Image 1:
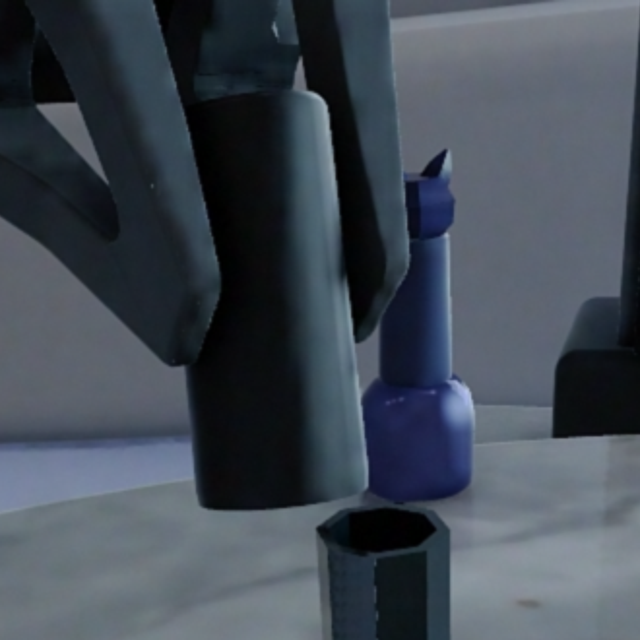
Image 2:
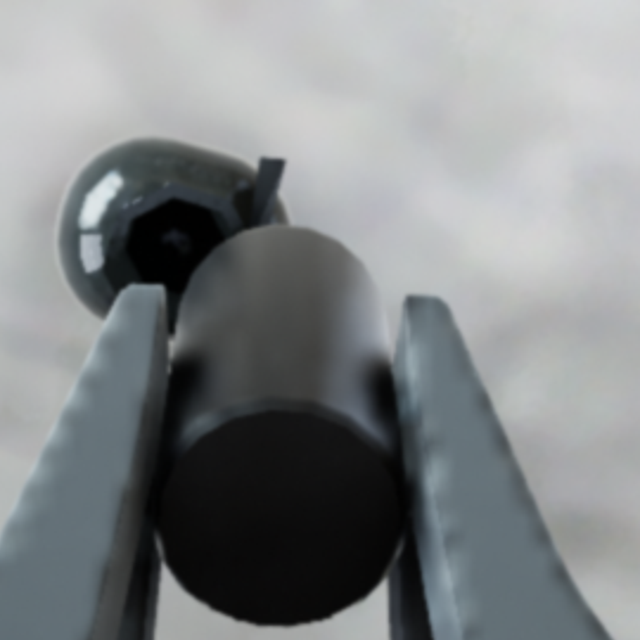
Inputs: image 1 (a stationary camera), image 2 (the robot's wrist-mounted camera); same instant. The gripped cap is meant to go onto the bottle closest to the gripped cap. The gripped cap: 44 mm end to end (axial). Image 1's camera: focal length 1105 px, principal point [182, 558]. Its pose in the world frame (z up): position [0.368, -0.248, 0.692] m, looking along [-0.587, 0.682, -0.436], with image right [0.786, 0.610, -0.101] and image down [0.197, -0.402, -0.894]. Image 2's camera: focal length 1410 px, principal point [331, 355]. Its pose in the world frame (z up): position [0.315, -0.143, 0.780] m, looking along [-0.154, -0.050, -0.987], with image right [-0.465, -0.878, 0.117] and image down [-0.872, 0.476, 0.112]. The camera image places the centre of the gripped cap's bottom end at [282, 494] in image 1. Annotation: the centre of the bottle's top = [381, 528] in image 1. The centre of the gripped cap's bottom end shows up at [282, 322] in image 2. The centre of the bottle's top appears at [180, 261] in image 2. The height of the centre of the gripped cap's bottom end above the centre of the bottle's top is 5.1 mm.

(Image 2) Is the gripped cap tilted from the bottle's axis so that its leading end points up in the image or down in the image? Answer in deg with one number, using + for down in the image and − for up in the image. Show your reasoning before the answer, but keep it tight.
Leading end at [282, 322]
30 mm back along its center line: [281, 442]
If it were straight, that would be at [313, 356]
The difference has a component of 87.3 px down in the image
At about 12.4 px/mm, that's 87.3 / 12.4 = 7.0 mm
Its tail end leans asin(7.0 / 30) = 13° that way, so its leading end points up in the image
=> -13
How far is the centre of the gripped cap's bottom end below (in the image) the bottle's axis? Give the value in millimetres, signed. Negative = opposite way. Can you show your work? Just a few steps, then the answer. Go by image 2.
Leading end at [282, 322], bottle at [180, 261]
Gap along the axis ≈ 5.1 mm
Pushed straight on, it lands at [278, 318]
Its miss has a component of 57.7 px down in the image
Scale that way ≈ 9.67 px/mm
Offset = 57.7 / 9.67 = 6.0 mm
=> 6.0
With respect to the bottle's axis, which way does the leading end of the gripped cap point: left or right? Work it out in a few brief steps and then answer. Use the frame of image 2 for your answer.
Leading end at [282, 322]
30 mm back along its center line: [281, 442]
If it were straight, that would be at [313, 356]
The difference has a component of 31.6 px left
At about 12.48 px/mm, that's 31.6 / 12.48 = 2.5 mm
Its tail end leans asin(2.5 / 30) = 5° that way, so its leading end points right
=> right
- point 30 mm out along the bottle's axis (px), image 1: [375, 278]
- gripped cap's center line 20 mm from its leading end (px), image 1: [265, 325]
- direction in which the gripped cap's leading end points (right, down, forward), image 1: [0.12, 0.97, 0.20]
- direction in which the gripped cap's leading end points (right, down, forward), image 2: [-0.03, -0.34, 0.94]
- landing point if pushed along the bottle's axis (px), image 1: [284, 532]
